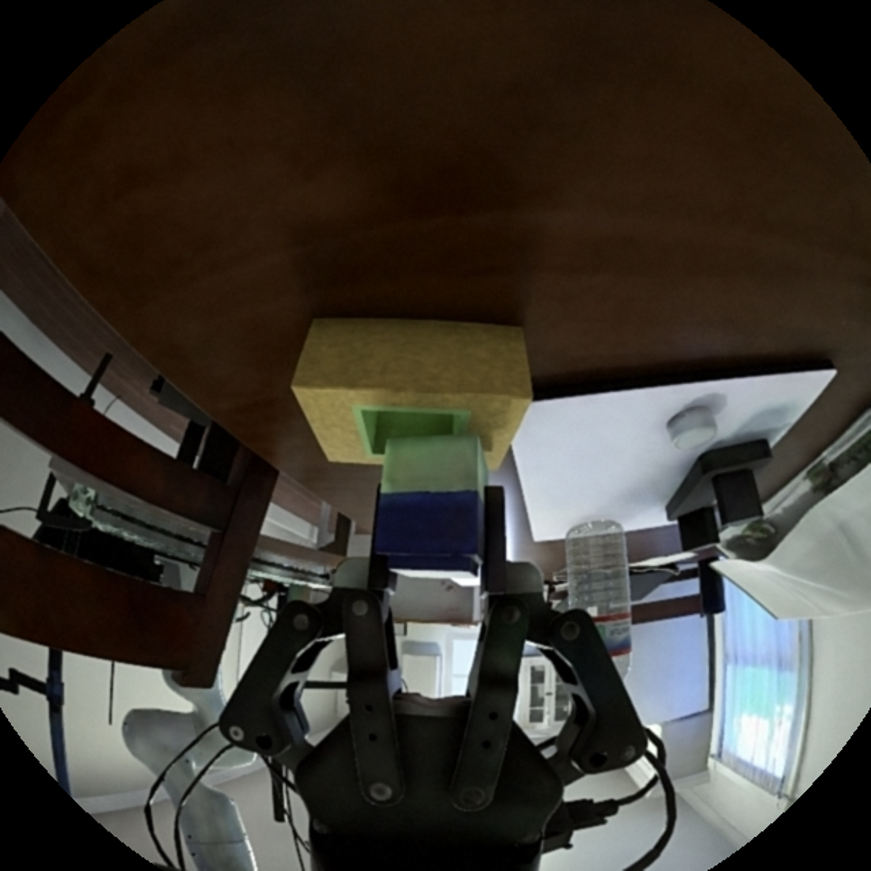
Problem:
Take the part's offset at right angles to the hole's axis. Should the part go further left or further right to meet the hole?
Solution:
left
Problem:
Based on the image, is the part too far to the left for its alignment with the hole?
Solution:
No
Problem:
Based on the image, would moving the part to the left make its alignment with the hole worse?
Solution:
No
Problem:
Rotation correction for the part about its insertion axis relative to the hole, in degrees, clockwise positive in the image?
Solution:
+16.0
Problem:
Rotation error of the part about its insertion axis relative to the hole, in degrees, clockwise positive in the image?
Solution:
-16.0
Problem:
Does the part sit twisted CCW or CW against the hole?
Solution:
It sits twisted 16.0° CCW.
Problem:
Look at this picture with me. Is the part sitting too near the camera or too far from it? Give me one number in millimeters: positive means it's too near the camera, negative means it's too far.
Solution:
-4 mm
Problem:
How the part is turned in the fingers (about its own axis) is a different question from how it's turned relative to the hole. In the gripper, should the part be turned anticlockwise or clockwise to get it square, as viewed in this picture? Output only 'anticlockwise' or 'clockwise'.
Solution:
clockwise
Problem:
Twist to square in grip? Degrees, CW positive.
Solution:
+12.1°
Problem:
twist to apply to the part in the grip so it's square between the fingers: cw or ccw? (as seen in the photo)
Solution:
cw
